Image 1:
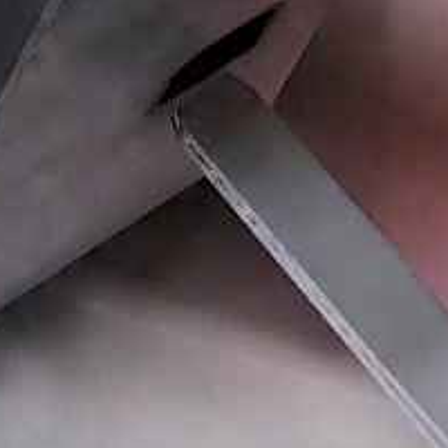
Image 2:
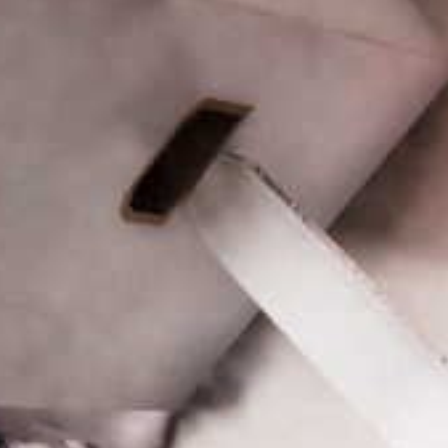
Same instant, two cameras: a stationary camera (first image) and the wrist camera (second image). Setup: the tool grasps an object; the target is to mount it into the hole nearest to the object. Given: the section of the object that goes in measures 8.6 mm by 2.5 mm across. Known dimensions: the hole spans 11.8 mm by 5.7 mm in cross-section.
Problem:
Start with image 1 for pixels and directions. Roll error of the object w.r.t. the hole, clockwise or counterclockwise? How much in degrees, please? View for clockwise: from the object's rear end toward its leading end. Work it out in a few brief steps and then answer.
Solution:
Across its leading end, its midline runs from [168, 115] to [227, 71]
Matched to the hole, that would run from [168, 115] to [227, 70]
So it's rolled about 1° clockwise
Answer: 1° clockwise
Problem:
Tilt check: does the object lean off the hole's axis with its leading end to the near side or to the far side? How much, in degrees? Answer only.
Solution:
9° to the near side
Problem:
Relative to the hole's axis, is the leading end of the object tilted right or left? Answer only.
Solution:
right
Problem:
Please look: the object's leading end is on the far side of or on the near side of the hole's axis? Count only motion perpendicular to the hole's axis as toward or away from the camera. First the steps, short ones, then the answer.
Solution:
Image 1: leading end at [198, 93], hole at [217, 55]
Image 2: leading end at [205, 180], hole at [179, 162]
Let g be the gap along the axis, d the offset away from image 1's camera, and s the offset to the right in image 1
s ≈ -3.1 mm
In image 1 it looks 1.1 mm out along the axis: 0.97 g + 0.25 d = 1.1
In image 2 it looks 1.0 mm across the axis (right is positive): 0.94 d + 0.34 s = 1.0
Solving: g = 0.6 mm, d = 2.2 mm
Answer: far side
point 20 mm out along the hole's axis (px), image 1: [393, 236]
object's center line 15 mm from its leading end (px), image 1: [326, 236]
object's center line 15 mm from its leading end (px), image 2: [317, 297]
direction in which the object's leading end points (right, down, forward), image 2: [-0.65, -0.69, 0.31]
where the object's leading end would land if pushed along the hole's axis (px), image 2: [202, 175]
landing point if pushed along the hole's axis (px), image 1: [193, 88]
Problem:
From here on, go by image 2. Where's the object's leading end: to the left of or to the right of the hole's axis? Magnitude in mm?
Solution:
1.0 mm right
